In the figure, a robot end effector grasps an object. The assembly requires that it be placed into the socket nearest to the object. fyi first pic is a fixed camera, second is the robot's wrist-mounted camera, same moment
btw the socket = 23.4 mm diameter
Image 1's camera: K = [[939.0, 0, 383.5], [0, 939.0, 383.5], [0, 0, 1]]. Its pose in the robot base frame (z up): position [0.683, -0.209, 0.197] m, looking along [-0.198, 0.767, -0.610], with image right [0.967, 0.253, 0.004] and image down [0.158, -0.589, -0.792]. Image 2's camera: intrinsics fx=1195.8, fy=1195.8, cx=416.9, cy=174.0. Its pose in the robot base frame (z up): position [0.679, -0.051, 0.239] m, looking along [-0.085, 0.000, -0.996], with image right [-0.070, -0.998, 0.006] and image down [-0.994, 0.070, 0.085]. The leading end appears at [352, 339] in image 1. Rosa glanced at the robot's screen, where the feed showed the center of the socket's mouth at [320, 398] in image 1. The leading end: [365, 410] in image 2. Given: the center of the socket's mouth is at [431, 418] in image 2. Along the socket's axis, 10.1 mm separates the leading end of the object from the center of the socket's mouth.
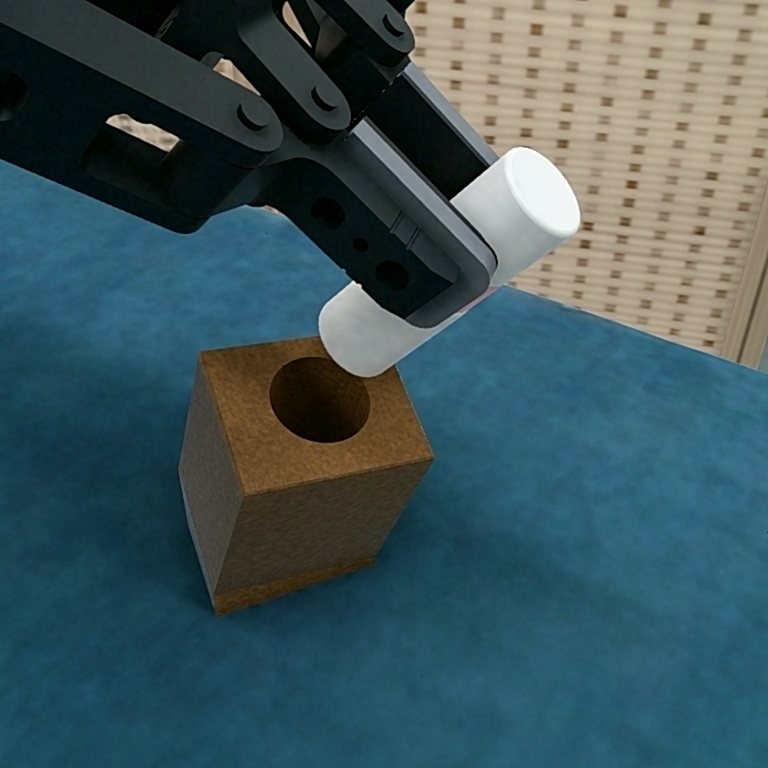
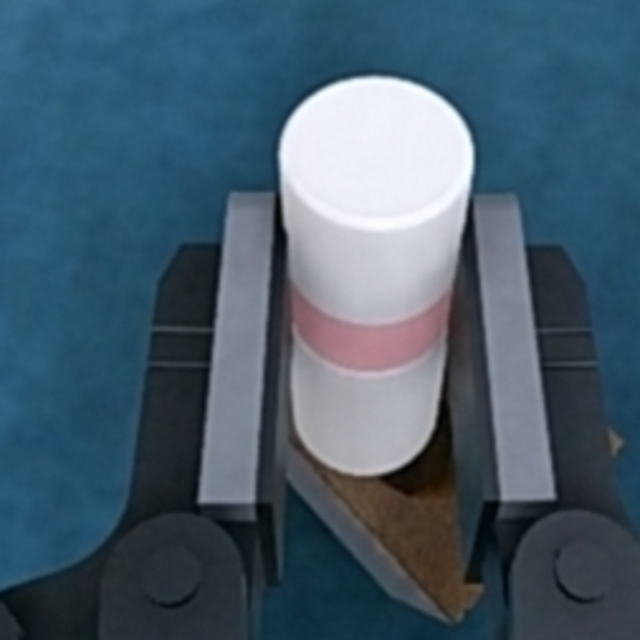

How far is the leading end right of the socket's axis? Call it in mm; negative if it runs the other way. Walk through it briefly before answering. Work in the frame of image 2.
Leading end at [365, 410], socket at [431, 418]
Gap along the axis ≈ 10.1 mm
Pushed straight in, it lands at [354, 414]
Its miss has a component of 76.6 px left
Scale that way ≈ 6.6 px/mm
Offset = 76.6 / 6.6 = 11.6 mm
Answer: -11.6

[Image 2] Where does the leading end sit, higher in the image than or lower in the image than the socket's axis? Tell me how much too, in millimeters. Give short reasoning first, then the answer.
Leading end at [365, 410], socket at [431, 418]
Gap along the axis ≈ 10.1 mm
Pushed straight in, it lands at [354, 414]
Its miss has a component of 2.9 px up in the image
Scale that way ≈ 6.82 px/mm
Offset = 2.9 / 6.82 = 0.4 mm
Answer: higher, 0.4 mm

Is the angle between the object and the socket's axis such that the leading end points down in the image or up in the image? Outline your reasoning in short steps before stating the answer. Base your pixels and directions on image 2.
Leading end at [365, 410]
50 mm back along its center line: [374, 203]
If it were straight, that would be at [439, 377]
The difference has a component of 177.8 px up in the image
At about 9.53 px/mm, that's 177.8 / 9.53 = 18.7 mm
Its rear end leans asin(18.7 / 50) = 22° that way, so its leading end points down in the image
Answer: down
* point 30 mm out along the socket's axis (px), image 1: [351, 317]
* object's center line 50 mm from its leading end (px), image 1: [508, 219]
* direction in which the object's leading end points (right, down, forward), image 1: [-0.62, 0.43, 0.66]
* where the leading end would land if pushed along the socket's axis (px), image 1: [342, 364]

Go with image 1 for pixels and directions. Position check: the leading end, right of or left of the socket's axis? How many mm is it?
right, 2.0 mm

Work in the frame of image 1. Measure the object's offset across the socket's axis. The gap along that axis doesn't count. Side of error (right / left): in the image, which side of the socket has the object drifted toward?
Right
